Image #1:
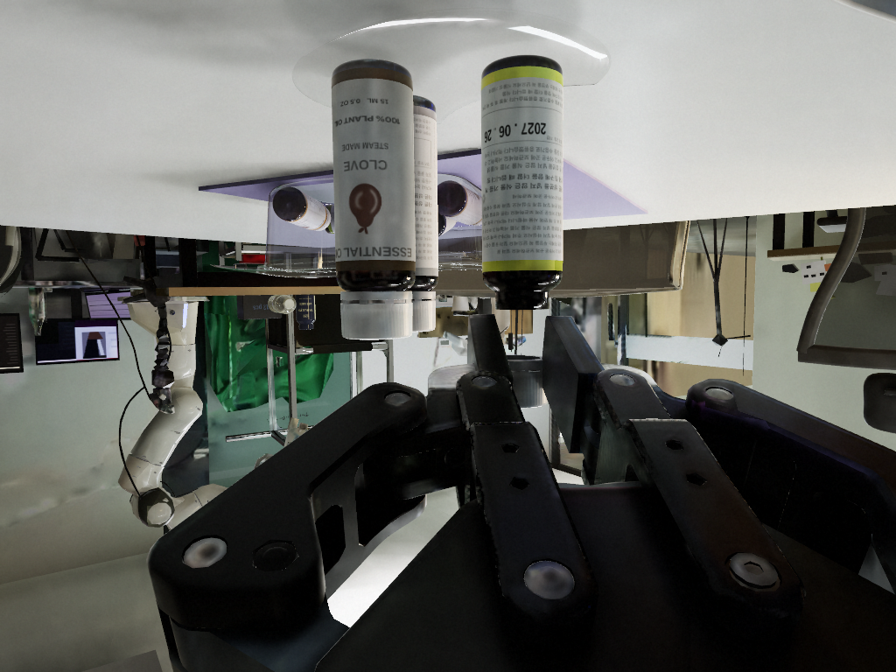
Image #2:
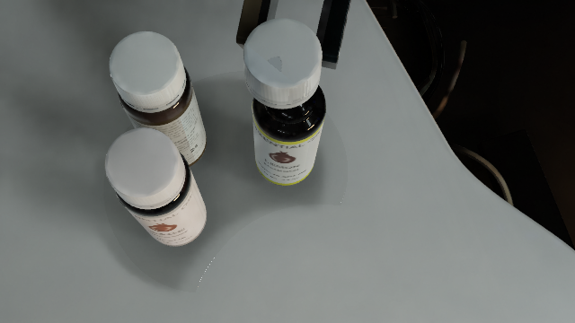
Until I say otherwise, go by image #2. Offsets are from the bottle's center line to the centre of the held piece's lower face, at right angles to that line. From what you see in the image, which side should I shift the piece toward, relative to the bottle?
The right
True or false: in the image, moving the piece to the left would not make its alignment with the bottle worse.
False
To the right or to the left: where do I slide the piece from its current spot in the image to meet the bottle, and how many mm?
To the right, 2.7 mm
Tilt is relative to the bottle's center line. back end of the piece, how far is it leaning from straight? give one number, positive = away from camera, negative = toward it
+2°
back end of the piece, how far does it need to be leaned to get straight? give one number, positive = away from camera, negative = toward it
-2°
